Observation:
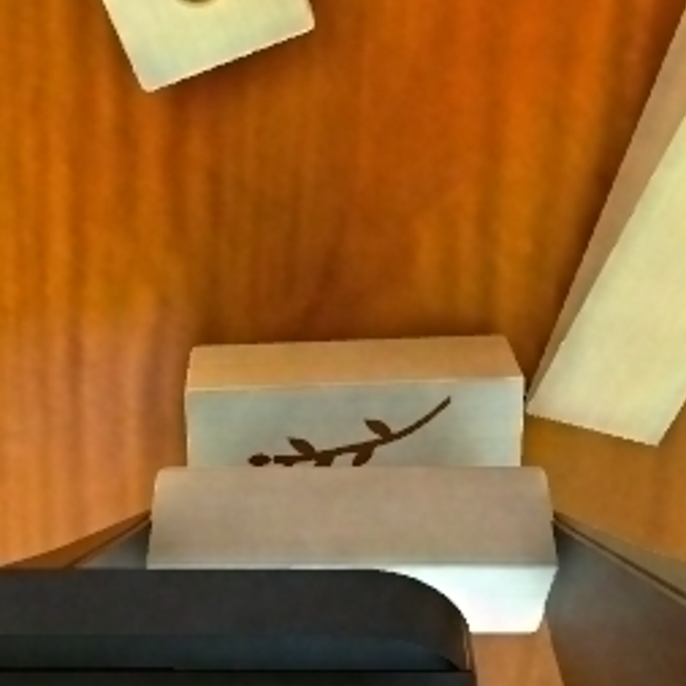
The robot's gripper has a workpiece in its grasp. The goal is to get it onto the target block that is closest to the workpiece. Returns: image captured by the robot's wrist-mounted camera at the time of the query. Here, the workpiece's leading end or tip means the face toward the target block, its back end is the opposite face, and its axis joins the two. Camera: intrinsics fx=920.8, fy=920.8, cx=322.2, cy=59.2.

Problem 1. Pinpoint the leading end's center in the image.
[350, 504]

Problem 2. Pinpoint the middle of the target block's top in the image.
[356, 455]

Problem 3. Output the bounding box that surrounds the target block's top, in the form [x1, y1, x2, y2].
[182, 375, 526, 534]

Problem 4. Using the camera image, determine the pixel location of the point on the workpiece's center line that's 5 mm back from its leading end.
[351, 535]

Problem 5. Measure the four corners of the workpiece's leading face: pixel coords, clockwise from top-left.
[155, 464], [546, 463], [524, 540], [178, 540]

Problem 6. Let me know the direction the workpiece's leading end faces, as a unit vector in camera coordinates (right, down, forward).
[0.01, -0.65, 0.76]

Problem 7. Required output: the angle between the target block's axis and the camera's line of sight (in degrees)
37

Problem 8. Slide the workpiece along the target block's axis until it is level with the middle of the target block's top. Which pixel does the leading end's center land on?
[345, 456]

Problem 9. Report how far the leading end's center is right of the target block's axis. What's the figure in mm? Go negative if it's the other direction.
-2.0

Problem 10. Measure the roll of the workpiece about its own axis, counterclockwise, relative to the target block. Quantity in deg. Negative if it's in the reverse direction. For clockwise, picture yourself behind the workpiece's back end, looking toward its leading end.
1

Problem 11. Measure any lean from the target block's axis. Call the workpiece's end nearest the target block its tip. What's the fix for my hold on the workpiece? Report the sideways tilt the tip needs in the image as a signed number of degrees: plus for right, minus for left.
-6°

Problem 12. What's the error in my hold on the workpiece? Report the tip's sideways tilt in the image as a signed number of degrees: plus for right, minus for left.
6°

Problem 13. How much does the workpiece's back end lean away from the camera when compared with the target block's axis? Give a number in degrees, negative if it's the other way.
27

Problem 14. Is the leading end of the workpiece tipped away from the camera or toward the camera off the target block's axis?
toward
